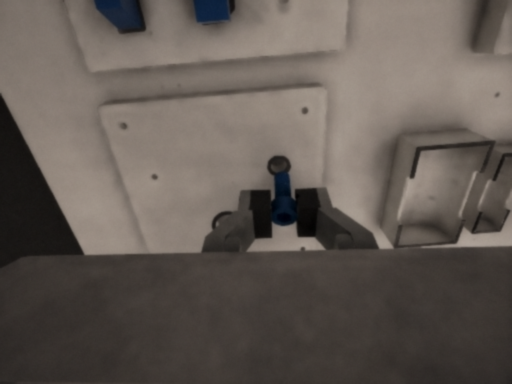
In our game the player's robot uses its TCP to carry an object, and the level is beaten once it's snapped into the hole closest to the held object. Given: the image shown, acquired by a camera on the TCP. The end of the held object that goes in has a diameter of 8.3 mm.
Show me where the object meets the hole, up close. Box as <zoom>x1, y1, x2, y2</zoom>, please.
<zoom>230, 130, 330, 230</zoom>
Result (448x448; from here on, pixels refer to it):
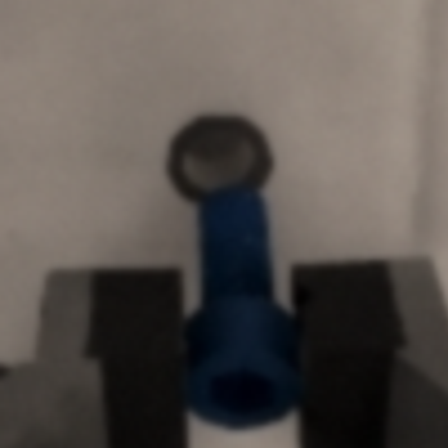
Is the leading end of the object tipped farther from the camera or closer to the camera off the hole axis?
Closer
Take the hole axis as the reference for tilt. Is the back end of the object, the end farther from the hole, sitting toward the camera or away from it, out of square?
Away from it
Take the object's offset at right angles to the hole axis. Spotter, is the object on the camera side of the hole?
No
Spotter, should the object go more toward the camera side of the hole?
Yes
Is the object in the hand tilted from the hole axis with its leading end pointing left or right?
Right
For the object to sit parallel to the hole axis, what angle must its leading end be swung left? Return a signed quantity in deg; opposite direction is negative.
7
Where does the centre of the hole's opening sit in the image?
(219, 162)
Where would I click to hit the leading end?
(232, 208)
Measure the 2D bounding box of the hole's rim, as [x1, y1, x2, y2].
[183, 128, 255, 194]
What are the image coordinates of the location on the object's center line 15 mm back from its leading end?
(236, 297)
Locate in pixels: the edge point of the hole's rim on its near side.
(211, 129)
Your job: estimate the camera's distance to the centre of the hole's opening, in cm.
15.1 cm
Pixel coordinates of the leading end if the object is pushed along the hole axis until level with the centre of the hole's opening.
(227, 188)
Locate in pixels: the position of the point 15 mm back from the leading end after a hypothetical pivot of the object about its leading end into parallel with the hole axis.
(247, 270)
